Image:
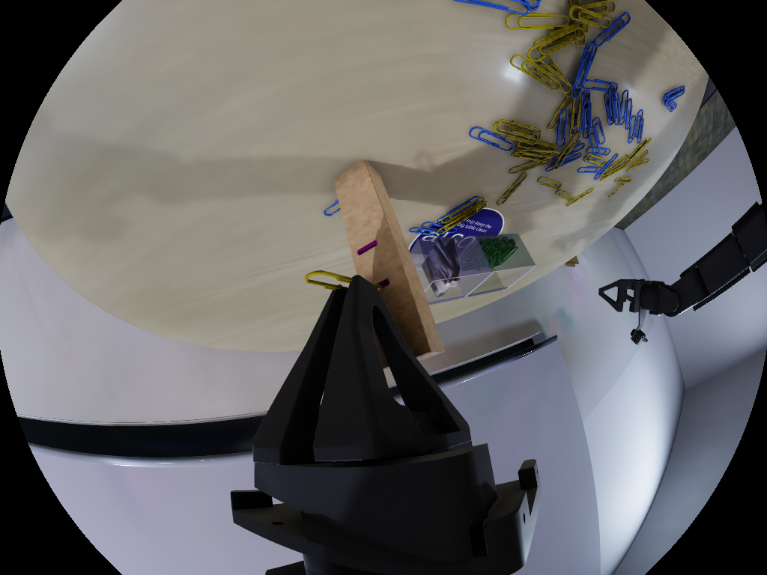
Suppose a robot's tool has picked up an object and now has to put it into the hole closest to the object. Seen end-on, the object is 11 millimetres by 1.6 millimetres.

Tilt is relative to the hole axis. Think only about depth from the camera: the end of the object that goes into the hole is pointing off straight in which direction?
Away from the camera
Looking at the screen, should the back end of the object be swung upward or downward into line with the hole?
upward
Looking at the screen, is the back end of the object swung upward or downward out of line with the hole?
downward
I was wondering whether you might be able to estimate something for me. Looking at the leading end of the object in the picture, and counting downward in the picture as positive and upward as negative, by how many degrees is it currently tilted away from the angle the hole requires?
-5°
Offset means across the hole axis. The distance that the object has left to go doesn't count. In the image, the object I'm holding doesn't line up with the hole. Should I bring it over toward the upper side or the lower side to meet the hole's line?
upper
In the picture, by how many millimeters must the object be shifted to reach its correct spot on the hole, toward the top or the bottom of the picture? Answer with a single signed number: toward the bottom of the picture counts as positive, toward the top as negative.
-2.6 mm
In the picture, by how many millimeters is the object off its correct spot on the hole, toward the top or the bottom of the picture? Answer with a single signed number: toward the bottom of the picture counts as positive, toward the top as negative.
+2.6 mm
